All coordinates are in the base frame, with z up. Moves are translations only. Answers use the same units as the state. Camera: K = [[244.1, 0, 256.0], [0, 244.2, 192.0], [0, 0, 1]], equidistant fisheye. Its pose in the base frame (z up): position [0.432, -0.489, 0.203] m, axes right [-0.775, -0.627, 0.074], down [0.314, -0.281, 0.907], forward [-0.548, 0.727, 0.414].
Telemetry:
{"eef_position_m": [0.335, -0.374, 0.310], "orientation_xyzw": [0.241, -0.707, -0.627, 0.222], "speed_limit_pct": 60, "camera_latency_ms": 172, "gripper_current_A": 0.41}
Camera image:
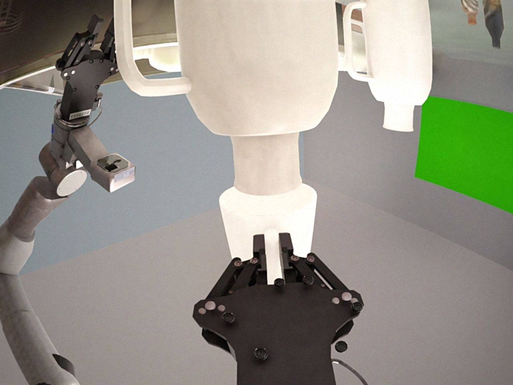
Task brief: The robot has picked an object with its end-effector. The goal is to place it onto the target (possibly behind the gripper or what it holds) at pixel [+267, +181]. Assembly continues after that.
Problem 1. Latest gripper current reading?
0.41 A
